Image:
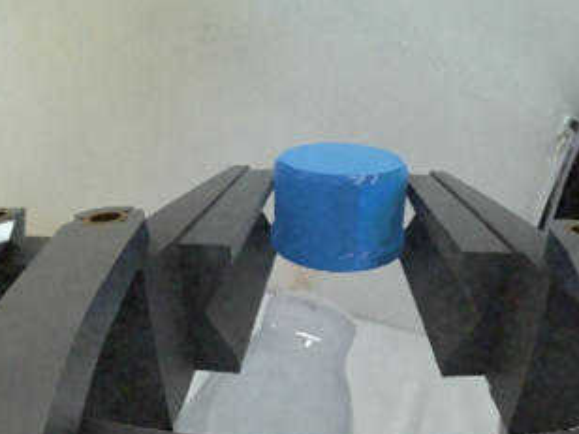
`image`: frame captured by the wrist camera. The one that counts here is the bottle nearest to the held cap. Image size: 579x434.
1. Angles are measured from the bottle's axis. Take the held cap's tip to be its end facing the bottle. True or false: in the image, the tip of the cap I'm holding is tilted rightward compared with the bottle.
True

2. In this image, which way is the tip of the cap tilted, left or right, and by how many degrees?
Right, 15 degrees

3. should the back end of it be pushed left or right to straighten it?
right

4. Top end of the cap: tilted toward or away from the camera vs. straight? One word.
toward

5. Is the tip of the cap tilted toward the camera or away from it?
away

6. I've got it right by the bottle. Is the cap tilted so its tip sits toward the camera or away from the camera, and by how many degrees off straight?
Tip away from the camera, 3°
